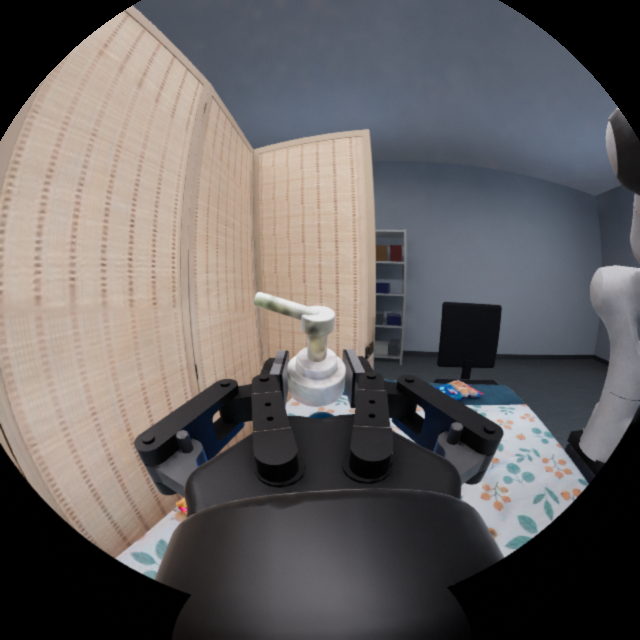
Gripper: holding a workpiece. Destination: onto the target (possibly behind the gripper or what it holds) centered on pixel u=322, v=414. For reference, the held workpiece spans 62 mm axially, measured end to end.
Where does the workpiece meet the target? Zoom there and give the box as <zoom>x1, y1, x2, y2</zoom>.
<zoom>240, 310, 370, 440</zoom>
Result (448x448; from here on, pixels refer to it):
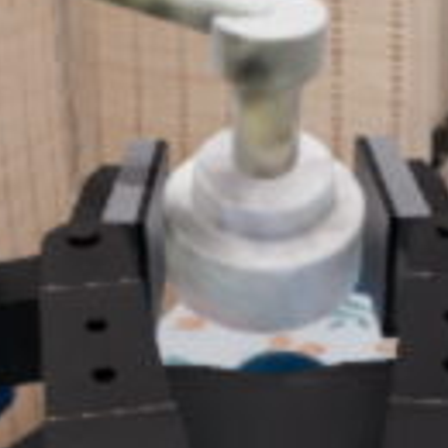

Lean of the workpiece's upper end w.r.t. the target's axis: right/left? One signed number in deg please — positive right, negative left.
1

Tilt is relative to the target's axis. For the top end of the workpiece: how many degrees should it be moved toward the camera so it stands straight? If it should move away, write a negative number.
-20°

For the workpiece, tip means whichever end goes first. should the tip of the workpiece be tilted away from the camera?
no

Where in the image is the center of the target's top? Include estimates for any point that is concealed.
x=283, y=361

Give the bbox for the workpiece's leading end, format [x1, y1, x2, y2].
[164, 203, 359, 336]

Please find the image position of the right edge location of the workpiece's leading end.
x=359, y=266

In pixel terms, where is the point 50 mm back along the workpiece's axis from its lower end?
x=269, y=26

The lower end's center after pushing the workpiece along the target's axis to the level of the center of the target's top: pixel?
x=261, y=354
